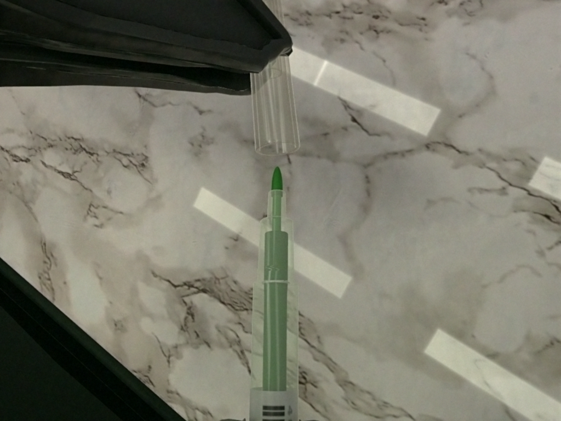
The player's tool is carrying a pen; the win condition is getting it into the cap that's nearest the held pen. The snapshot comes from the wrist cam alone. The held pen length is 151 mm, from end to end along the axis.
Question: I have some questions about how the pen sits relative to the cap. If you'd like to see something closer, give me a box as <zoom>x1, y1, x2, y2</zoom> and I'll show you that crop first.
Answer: <zoom>200, 120, 370, 290</zoom>
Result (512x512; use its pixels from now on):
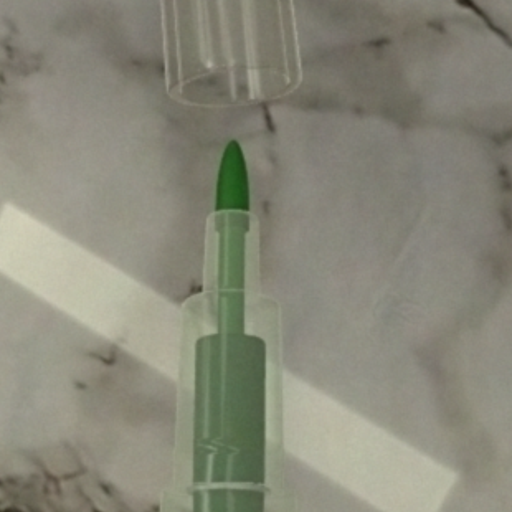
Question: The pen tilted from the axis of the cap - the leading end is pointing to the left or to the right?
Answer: right
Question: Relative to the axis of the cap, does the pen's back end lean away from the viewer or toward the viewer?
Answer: toward
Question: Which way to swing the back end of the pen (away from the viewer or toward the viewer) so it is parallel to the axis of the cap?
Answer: away
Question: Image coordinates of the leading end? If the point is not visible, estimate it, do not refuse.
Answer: (233, 139)
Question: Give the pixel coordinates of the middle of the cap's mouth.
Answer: (234, 87)
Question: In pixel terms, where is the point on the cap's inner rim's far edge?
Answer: (236, 102)
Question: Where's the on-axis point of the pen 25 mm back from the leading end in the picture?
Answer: (229, 463)
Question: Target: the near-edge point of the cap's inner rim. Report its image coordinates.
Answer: (233, 70)
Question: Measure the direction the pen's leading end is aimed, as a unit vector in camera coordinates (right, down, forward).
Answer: [0.01, -0.96, 0.28]
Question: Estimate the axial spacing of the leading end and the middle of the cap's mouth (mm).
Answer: 4.2 mm
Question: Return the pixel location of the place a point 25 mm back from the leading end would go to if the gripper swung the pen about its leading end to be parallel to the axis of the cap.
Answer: (265, 465)
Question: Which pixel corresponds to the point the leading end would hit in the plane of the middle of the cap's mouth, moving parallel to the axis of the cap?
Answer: (228, 87)
